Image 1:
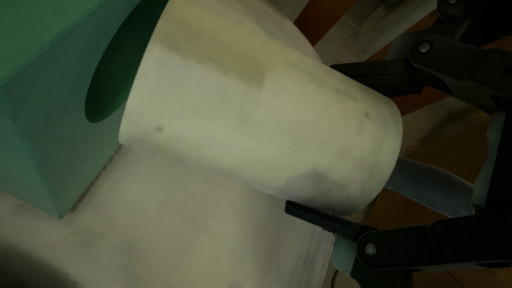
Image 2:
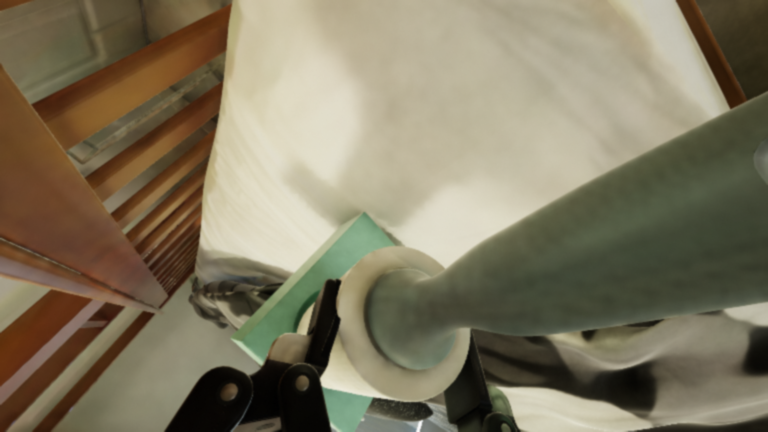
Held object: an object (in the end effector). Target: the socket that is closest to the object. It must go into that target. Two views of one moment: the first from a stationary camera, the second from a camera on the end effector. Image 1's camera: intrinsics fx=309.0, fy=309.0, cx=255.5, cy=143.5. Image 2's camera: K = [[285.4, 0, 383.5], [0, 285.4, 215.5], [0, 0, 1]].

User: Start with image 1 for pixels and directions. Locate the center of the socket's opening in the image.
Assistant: (135, 57)
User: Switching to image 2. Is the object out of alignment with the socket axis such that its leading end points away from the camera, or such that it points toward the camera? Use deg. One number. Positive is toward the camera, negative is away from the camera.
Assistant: -10
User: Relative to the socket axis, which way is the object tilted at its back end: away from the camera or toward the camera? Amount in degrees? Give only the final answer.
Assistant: toward, 10 deg
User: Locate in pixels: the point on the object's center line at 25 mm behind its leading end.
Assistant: (352, 334)
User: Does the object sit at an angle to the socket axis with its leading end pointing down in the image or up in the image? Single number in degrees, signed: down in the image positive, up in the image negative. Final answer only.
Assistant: 7
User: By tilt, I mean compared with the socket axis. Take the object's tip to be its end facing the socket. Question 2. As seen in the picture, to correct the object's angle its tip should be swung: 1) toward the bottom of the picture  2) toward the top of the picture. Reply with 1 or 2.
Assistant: 2
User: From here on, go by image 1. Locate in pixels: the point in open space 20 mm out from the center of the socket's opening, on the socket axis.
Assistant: (178, 84)
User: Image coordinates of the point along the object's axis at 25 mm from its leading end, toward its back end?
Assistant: (208, 94)
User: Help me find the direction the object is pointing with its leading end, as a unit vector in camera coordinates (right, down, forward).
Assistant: [-0.89, -0.35, -0.29]
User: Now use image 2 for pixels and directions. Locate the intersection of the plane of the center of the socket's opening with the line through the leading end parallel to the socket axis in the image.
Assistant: (336, 337)
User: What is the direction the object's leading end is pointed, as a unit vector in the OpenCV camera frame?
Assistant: [-0.41, 0.44, 0.80]
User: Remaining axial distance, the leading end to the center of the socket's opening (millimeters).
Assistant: 7.9 mm
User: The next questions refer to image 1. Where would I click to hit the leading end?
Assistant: (148, 68)
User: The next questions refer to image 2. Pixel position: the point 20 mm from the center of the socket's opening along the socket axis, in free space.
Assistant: (348, 330)
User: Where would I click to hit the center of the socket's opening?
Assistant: (336, 329)
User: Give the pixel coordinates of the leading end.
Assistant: (341, 337)
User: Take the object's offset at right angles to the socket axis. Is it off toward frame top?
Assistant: No
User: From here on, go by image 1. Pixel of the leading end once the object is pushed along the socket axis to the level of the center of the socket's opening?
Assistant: (130, 57)
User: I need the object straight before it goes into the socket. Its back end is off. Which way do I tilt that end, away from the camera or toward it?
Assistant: Toward the camera.
